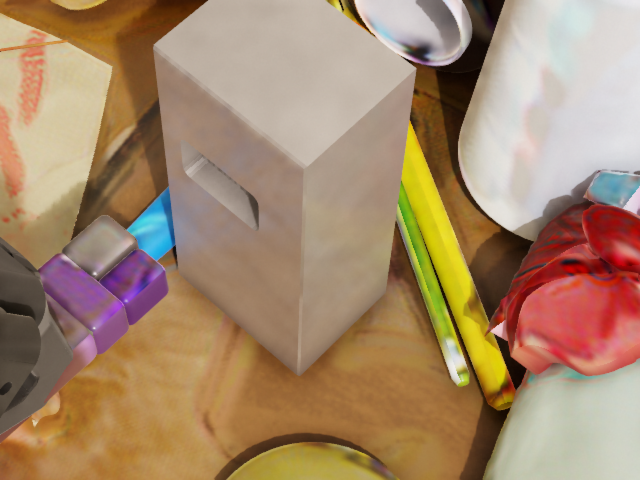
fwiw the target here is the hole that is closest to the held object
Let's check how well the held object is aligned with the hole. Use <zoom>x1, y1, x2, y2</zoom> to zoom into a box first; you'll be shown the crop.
<zoom>40, 20, 340, 320</zoom>
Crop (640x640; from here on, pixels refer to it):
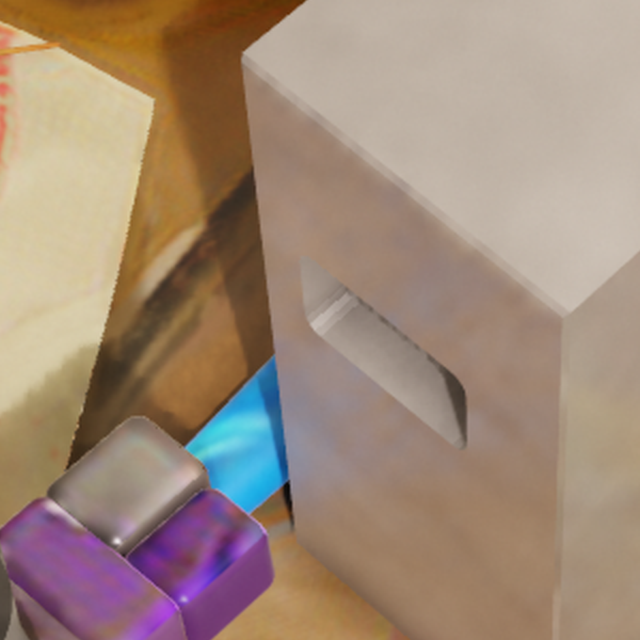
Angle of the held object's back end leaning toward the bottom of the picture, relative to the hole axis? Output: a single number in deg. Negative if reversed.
0
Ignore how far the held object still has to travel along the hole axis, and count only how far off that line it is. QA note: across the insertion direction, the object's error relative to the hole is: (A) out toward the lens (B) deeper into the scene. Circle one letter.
A
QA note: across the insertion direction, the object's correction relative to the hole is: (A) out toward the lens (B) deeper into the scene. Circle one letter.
B
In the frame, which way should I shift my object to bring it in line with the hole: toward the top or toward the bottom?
bottom
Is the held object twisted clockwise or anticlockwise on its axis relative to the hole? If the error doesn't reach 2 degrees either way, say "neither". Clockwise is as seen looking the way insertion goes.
Anticlockwise
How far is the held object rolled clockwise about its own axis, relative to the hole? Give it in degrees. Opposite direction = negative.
-3
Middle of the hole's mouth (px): (383, 353)
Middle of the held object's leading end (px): (212, 489)
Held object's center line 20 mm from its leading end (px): (73, 610)
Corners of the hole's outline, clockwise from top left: (298, 247), (466, 384), (467, 457), (305, 324)
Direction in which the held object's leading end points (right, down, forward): [0.67, -0.63, 0.39]
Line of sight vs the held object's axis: 73 degrees
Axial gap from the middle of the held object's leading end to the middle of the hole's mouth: 26 mm
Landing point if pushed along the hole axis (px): (383, 338)
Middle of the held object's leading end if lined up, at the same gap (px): (213, 502)
